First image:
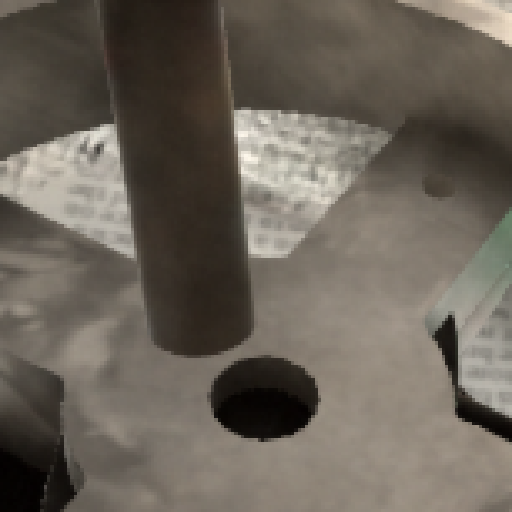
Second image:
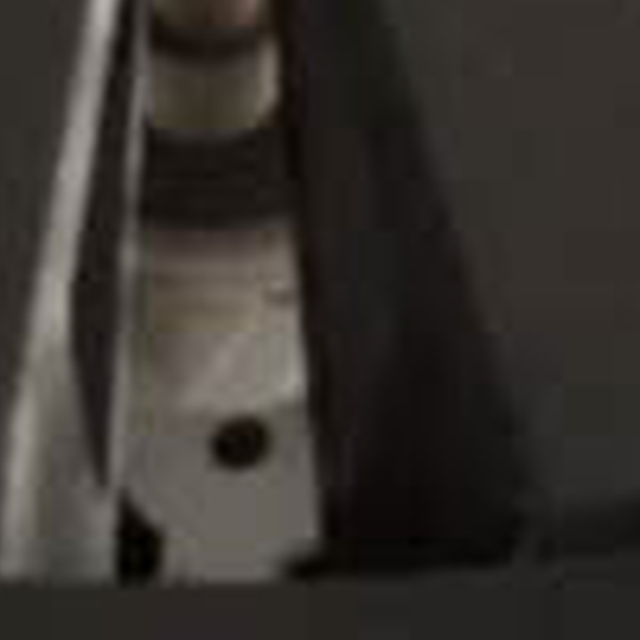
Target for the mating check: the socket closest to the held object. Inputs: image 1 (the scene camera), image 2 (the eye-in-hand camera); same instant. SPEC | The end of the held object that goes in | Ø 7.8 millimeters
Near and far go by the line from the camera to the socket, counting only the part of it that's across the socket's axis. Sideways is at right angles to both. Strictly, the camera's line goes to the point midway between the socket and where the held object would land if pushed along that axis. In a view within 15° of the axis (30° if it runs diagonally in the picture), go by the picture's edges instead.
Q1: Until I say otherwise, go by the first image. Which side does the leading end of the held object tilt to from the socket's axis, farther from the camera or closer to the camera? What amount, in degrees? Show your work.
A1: Leading end at (202, 323)
20 mm back along its center line: (172, 97)
If it were straight, that would be at (204, 137)
The difference has a component of 44.4 px farther from the camera
At about 10.52 px/mm, that's 44.4 / 10.52 = 4.2 mm
Its tail end leans asin(4.2 / 20) = 12° that way, so its leading end points closer to the camera
Final answer: 12 deg closer
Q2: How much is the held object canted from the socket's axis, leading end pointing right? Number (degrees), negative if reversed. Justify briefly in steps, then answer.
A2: Leading end at (202, 323)
20 mm back along its center line: (172, 97)
If it were straight, that would be at (204, 137)
The difference has a component of 34.9 px left
At about 15.6 px/mm, that's 34.9 / 15.6 = 2.2 mm
Its tail end leans asin(2.2 / 20) = 6° that way, so its leading end points right
Final answer: 6
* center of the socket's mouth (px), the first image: (264, 397)
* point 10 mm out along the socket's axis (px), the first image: (268, 319)
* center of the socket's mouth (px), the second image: (237, 439)
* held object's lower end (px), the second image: (202, 391)
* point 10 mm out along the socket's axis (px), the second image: (225, 422)
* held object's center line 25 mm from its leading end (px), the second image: (202, 297)
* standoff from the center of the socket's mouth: 10.2 mm
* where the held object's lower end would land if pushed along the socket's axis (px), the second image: (215, 410)
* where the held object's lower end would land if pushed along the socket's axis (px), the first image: (201, 405)
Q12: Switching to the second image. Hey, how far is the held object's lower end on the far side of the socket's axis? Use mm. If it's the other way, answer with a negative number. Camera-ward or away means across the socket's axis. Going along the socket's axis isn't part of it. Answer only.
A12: 4.8
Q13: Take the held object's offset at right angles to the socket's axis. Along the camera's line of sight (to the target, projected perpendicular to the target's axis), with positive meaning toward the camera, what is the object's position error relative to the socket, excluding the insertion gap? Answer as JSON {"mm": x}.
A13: {"mm": -4.8}
